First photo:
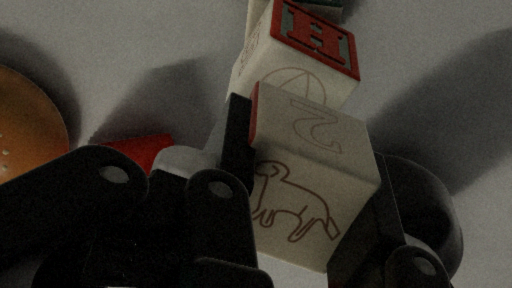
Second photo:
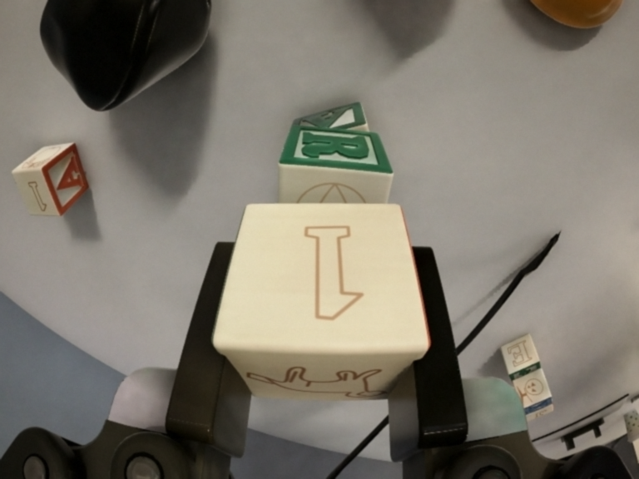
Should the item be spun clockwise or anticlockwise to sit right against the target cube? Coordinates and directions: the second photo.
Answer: clockwise
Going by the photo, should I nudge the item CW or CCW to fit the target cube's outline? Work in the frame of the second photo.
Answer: Nudge it 5° CW.
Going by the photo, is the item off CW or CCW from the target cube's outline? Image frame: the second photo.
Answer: It's off 5° CCW.
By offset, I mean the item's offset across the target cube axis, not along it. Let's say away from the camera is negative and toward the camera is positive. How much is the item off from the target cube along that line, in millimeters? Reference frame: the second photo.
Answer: +3.0 mm
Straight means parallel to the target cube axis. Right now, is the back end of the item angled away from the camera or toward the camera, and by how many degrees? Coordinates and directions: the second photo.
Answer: Away from the camera, 8 degrees
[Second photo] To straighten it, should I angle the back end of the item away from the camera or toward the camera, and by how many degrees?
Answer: Toward the camera, 8 degrees
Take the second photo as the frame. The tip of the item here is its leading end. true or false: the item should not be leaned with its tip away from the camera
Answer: false
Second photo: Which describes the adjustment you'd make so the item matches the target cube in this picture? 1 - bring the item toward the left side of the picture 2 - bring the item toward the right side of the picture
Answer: 2
